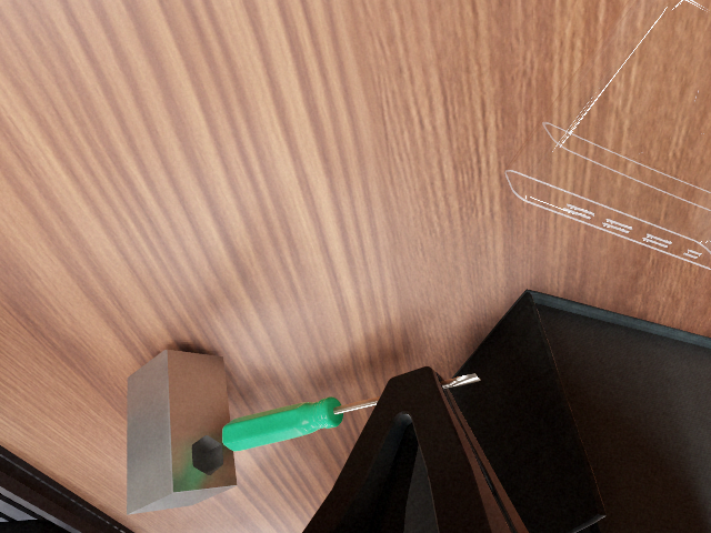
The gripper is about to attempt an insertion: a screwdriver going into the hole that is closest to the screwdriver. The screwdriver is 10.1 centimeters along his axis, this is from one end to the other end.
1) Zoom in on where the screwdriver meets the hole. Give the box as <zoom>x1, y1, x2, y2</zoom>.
<zoom>170, 363, 340, 533</zoom>
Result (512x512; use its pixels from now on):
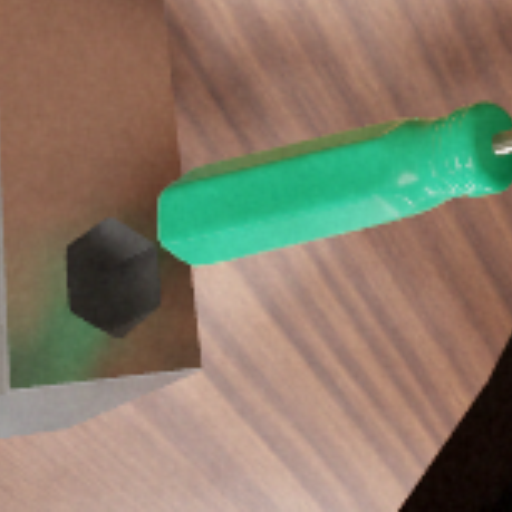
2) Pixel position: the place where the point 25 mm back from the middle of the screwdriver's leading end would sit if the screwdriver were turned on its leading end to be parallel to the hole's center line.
(313, 151)
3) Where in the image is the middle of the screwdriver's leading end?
(181, 220)
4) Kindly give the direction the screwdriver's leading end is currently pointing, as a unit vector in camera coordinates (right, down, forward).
[-0.79, 0.34, 0.51]
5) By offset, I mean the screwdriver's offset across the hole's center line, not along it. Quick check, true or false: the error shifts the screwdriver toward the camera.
False
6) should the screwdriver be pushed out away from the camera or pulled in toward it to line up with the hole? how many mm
pulled in toward the camera, 8 mm
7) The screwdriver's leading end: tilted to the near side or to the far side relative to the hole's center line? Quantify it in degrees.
1° to the far side
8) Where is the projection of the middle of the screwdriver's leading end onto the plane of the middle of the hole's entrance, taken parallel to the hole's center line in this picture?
(155, 234)
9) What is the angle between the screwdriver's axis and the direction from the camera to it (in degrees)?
39
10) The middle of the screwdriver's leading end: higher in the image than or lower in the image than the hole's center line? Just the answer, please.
Higher
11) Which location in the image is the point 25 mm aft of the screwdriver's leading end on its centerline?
(322, 186)
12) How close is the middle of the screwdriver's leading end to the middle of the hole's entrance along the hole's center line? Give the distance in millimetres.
6 mm
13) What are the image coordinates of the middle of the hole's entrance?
(114, 276)
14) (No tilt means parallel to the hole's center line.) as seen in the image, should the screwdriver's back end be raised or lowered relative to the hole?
it should be raised.
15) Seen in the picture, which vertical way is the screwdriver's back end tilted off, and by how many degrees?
Down, 9°
